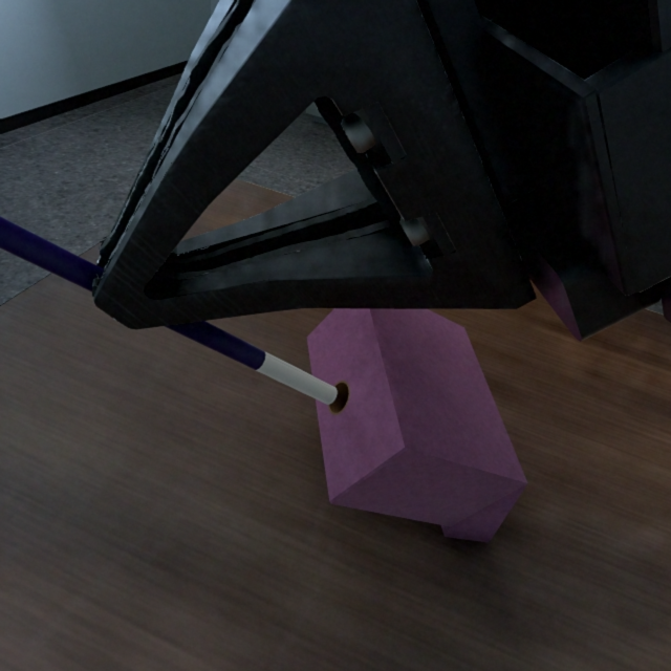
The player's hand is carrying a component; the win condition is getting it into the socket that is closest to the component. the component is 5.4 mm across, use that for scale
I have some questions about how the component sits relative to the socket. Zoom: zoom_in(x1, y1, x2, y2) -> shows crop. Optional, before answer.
zoom_in(240, 310, 370, 440)
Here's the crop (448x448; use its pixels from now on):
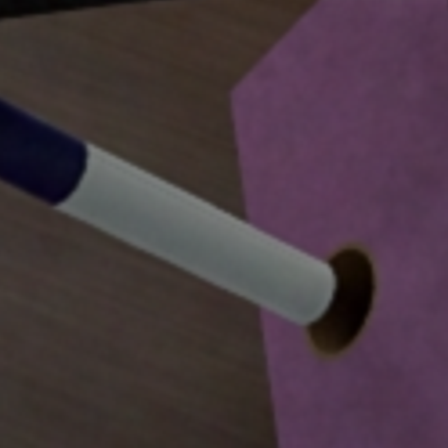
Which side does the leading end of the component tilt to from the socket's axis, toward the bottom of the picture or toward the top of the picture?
down
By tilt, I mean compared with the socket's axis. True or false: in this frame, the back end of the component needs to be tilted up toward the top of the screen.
False
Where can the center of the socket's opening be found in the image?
(340, 300)
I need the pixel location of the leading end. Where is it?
(311, 293)
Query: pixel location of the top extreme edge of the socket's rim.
(356, 248)
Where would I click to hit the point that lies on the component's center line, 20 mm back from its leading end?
(126, 202)
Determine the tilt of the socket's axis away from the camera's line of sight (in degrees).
56
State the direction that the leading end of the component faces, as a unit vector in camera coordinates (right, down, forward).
[0.70, 0.41, 0.59]
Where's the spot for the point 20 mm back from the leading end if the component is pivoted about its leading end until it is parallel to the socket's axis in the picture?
(104, 226)
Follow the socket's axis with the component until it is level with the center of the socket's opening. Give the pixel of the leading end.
(338, 302)
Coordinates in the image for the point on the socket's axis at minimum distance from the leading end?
(312, 291)
